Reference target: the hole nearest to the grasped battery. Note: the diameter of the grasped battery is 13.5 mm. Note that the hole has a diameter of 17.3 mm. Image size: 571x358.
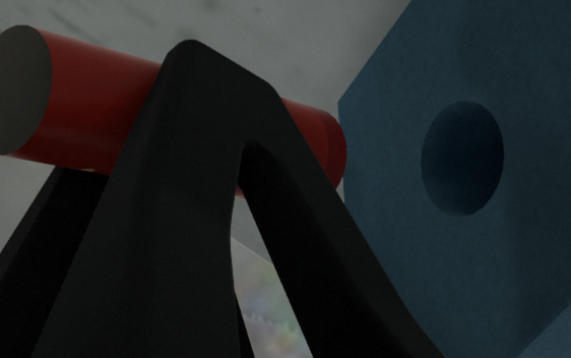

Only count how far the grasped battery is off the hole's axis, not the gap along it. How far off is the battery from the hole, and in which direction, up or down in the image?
3 mm down
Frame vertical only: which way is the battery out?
Toward the bottom
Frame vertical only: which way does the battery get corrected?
Toward the top
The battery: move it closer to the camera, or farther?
Farther
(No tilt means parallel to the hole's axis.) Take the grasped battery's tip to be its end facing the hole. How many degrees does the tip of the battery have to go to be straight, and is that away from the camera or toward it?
14°, toward the camera
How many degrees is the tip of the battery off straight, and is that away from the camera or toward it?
14°, away from the camera
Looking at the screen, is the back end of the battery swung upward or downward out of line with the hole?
upward
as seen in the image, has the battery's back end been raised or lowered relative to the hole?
it's been raised.
